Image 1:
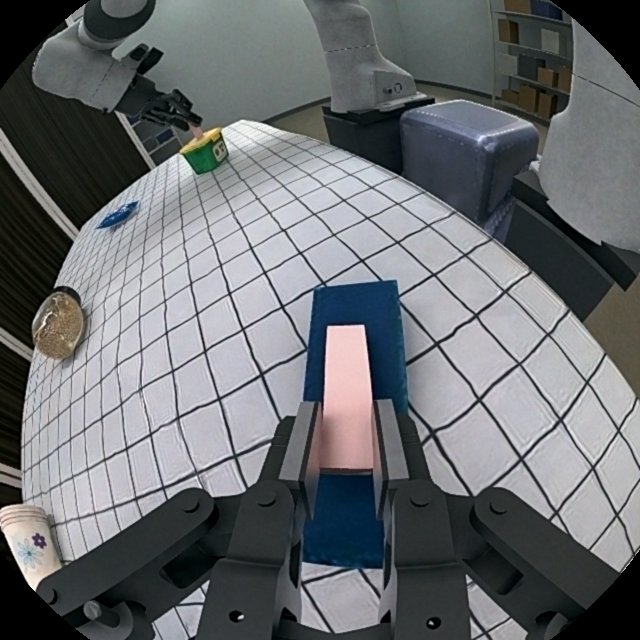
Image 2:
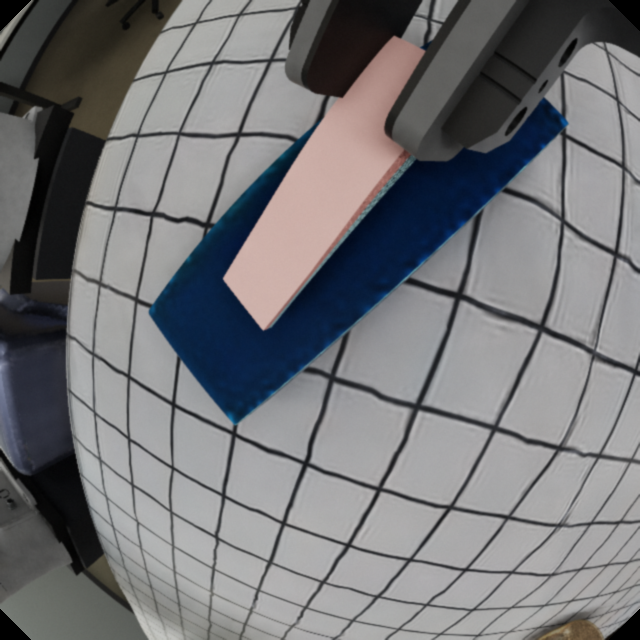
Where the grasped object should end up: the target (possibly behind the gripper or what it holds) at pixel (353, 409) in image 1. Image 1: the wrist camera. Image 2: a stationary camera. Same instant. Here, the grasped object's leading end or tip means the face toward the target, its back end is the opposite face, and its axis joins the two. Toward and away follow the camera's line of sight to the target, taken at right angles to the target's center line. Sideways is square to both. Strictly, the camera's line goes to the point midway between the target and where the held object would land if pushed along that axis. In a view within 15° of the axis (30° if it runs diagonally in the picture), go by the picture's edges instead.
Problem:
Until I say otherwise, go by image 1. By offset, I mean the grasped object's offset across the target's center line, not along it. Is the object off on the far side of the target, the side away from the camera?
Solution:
Yes
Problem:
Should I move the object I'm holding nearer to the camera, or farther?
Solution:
I should move it nearer.
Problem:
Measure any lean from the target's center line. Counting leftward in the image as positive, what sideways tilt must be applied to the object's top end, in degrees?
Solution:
12°
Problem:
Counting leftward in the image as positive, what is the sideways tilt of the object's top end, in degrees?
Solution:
-12°
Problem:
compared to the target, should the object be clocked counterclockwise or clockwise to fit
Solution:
clockwise
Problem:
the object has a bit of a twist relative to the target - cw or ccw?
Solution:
ccw
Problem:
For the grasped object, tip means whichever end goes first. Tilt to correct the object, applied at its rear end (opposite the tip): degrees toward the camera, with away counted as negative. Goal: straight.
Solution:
9°
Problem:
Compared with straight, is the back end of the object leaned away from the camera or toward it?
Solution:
Away from the camera
